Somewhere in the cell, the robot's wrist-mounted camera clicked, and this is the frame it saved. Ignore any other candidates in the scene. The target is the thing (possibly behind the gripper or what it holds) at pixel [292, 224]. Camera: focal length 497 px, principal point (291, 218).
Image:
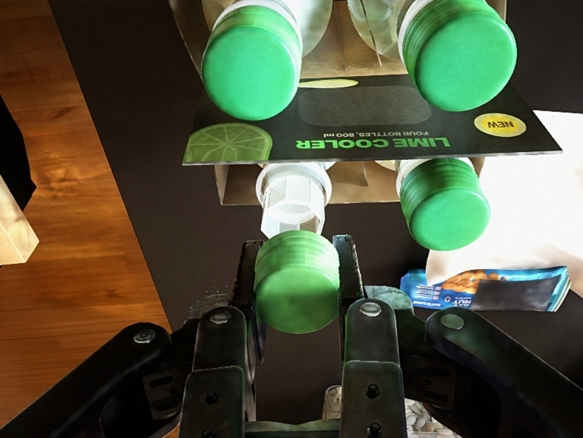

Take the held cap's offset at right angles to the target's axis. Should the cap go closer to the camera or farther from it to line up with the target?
Closer
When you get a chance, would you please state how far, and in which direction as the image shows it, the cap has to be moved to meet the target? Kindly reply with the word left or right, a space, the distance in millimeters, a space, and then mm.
left 2.0 mm
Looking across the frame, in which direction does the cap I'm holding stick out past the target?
To the right.
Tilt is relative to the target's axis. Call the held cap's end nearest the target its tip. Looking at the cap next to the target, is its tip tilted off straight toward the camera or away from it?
Its tip is tilted off away from the camera.
